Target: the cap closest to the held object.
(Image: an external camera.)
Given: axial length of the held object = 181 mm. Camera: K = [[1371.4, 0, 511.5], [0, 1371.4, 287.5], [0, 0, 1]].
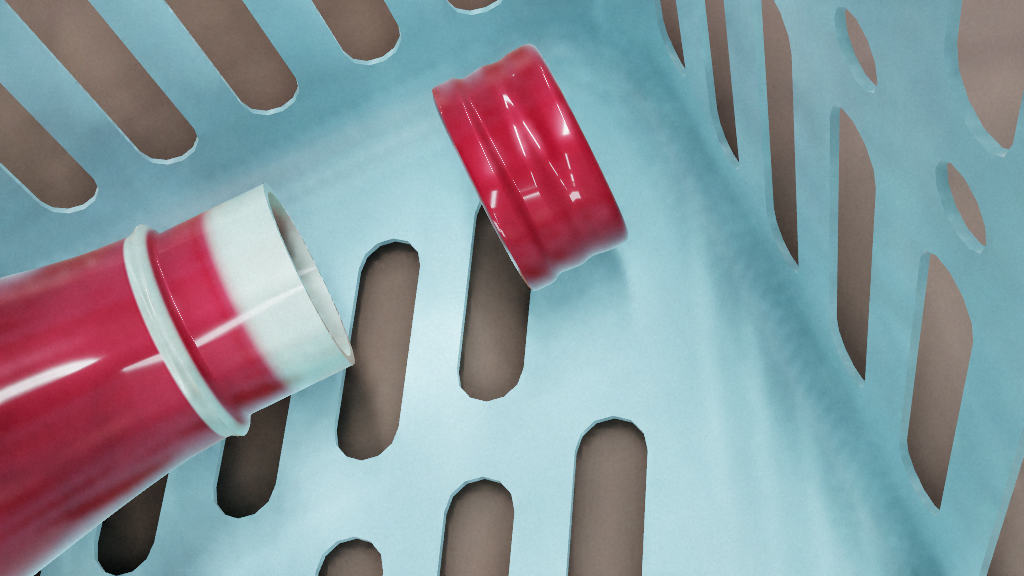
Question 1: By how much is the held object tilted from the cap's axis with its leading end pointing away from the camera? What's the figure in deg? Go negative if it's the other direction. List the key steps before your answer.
Leading end at (309, 274)
30 mm back along its center line: (119, 365)
If it were straight, that would be at (125, 367)
The difference has a component of 5.5 px nearer to the camera
At about 2.34 px/mm, that's 5.5 / 2.34 = 2.4 mm
Its back end leans asin(2.4 / 30) = 5° that way, so its leading end points further from the camera
Answer: 5
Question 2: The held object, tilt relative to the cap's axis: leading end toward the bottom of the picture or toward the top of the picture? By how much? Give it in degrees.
1° down
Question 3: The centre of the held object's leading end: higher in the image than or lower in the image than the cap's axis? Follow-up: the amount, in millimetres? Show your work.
Leading end at (309, 274), cap at (481, 191)
Gap along the axis ≈ 27.0 mm
Pushed straight in, it lands at (478, 188)
Its miss has a component of 4.3 px toward the top of the picture
Scale that way ≈ 7.03 px/mm
Offset = 4.3 / 7.03 = 0.6 mm
Answer: 0.6 mm higher
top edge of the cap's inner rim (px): (434, 99)
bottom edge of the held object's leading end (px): (354, 364)
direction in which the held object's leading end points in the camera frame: [0.90, -0.43, 0.02]
